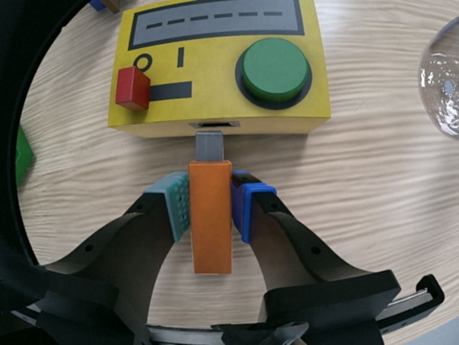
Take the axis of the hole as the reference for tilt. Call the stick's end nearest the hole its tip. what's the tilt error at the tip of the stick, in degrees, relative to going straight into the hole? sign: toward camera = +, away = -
+7°
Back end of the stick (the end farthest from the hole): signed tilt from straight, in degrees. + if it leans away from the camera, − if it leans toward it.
7°
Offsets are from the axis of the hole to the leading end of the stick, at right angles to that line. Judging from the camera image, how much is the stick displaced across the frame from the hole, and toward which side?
3 mm toward the left
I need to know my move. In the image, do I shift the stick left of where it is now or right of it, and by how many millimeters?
Right of it, 3 mm
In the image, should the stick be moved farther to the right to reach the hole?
Yes
